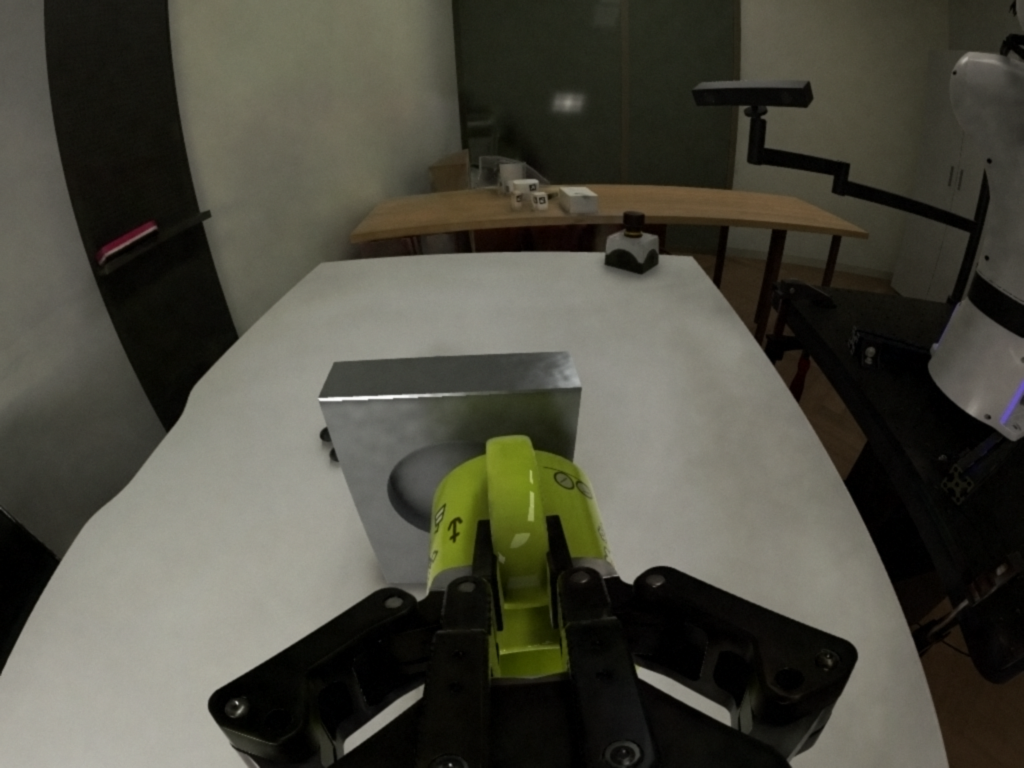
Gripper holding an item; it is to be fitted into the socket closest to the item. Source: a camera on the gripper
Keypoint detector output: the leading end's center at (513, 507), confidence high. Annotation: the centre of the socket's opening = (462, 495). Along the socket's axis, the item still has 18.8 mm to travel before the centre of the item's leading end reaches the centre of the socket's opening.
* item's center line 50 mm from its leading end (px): (522, 591)
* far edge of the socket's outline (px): (466, 538)
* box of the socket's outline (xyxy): [387, 440, 537, 538]
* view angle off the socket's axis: 50°
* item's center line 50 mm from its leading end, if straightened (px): (521, 592)
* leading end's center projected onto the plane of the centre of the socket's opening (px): (511, 481)
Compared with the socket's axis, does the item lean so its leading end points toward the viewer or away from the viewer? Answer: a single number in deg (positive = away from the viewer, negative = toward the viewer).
1
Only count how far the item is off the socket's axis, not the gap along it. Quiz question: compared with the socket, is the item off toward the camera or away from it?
Toward it
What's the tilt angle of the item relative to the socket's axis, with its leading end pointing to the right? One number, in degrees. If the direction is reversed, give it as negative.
0
